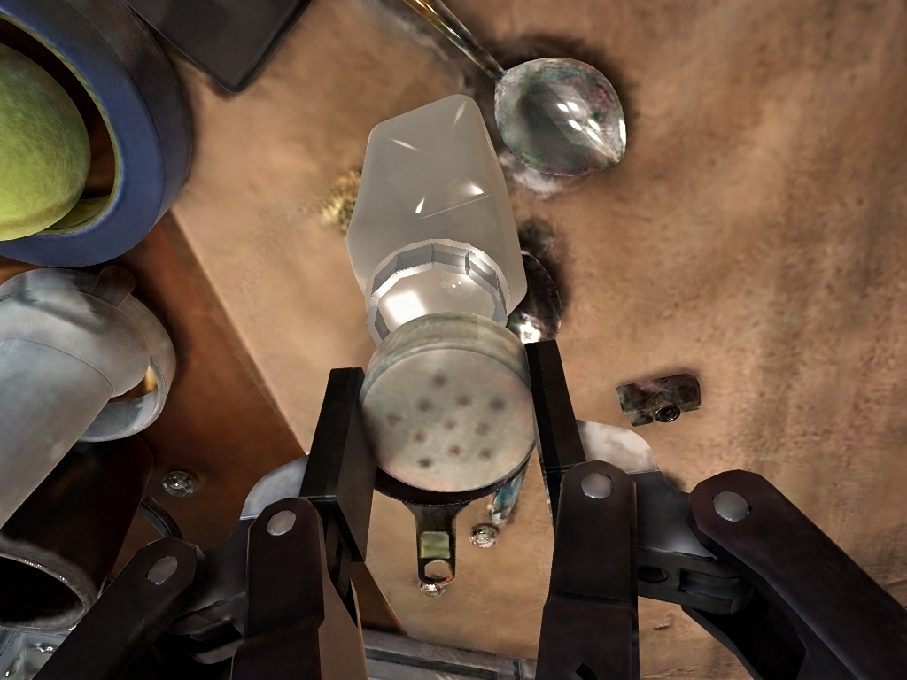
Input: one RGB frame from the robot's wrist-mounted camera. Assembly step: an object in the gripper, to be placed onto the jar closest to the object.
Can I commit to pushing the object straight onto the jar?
No. Tilt the object's rear end 2 deg right and 9 deg to the far side, pivoting on its leading end. Shift the object 3.8 mm left and 7.4 mm to the near side. Then guide it straight on.
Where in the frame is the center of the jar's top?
(436, 322)
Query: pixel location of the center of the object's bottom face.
(451, 384)
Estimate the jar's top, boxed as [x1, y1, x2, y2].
[366, 262, 506, 374]
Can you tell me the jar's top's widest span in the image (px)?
140
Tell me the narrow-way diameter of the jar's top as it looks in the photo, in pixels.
111
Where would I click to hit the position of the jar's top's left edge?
(366, 322)
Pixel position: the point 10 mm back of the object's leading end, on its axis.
(450, 409)
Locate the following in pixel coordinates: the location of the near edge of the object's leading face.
(453, 308)
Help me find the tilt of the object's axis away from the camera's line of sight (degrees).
34
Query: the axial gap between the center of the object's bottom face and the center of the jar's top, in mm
14.8
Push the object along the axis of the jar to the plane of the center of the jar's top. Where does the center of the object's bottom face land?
(451, 345)
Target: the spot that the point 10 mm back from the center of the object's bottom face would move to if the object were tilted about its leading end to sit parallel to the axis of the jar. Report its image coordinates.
(451, 414)
